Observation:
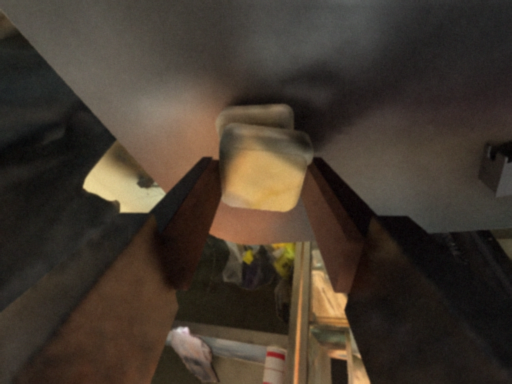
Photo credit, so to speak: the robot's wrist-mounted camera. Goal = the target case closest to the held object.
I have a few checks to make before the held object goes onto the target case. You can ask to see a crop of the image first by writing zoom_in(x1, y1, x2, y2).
zoom_in(160, 50, 360, 250)
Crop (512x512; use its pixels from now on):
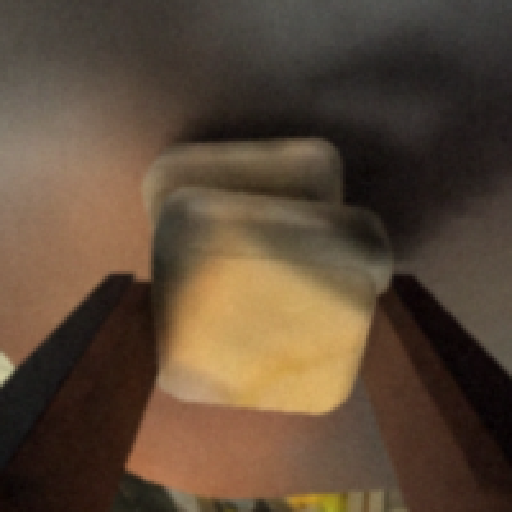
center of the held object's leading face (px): [262, 289]
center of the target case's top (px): [240, 265]
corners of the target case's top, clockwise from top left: [139, 185], [324, 181], [326, 334], [177, 328]
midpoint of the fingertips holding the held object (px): [259, 326]
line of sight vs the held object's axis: 35 degrees
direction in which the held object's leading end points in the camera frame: [0.02, -0.68, 0.73]
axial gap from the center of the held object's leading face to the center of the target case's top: 7.4 mm
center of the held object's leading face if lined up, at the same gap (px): [231, 290]
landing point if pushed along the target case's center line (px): [269, 264]
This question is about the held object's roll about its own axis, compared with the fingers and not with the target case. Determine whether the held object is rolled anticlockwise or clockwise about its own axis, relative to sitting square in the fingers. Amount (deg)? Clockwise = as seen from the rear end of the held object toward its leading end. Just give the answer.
clockwise, 7 degrees
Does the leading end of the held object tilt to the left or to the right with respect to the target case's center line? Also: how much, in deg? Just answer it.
left, 9 degrees
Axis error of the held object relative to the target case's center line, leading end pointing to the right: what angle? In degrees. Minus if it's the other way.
-9
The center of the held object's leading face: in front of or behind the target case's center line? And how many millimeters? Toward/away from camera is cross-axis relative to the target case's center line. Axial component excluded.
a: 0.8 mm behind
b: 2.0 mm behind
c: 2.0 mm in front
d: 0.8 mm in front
c
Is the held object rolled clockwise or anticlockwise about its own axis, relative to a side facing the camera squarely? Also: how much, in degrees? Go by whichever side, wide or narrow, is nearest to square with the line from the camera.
clockwise, 7 degrees
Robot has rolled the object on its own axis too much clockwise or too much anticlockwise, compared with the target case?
clockwise
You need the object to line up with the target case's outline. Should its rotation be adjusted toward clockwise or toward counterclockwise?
It should be adjusted toward counterclockwise.
